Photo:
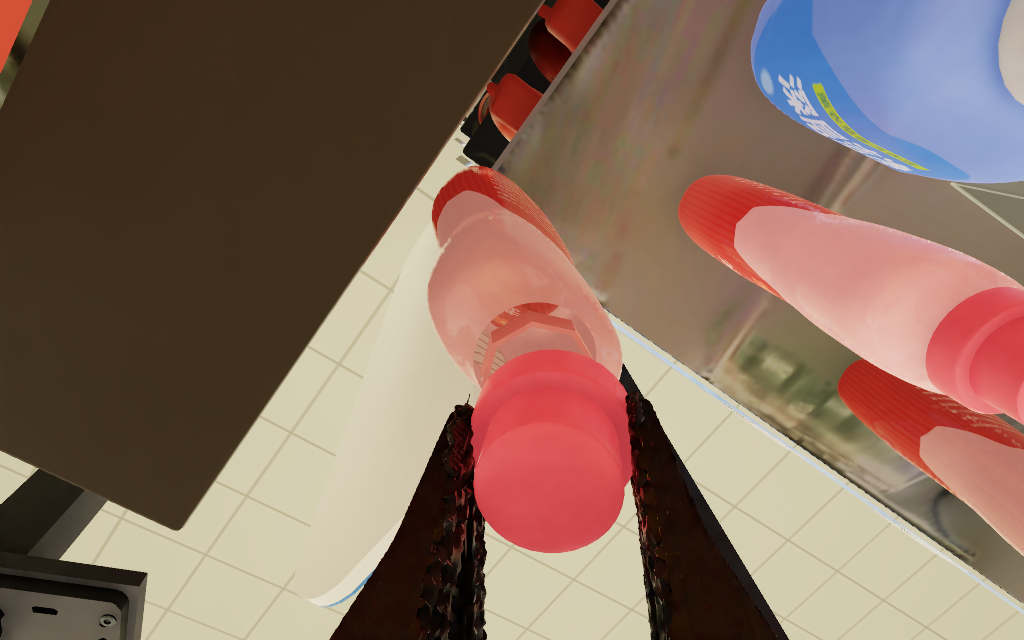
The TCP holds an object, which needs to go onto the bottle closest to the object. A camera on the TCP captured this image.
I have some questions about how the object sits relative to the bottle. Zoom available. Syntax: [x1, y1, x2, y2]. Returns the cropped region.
[320, 250, 660, 590]
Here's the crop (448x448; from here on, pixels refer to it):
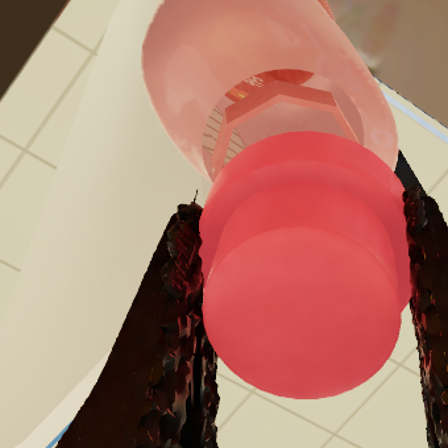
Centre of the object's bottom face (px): (307, 231)
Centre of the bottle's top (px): (288, 163)
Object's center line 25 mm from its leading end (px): (300, 311)
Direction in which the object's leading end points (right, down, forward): [0.10, -0.28, 0.95]
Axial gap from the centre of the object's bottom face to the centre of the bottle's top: 25.6 mm
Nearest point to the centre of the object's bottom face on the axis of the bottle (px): (308, 231)
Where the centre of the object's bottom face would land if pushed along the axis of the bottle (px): (287, 163)
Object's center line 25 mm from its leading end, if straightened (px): (334, 325)

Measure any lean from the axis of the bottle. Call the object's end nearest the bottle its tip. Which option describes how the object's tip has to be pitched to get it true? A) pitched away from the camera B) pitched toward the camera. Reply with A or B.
B

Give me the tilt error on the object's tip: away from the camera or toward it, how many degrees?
Away from the camera, 8°

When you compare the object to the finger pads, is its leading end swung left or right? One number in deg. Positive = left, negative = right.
1

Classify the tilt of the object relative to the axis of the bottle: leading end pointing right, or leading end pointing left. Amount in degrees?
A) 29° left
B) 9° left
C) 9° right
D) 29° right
C

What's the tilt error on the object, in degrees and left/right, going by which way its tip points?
9° right
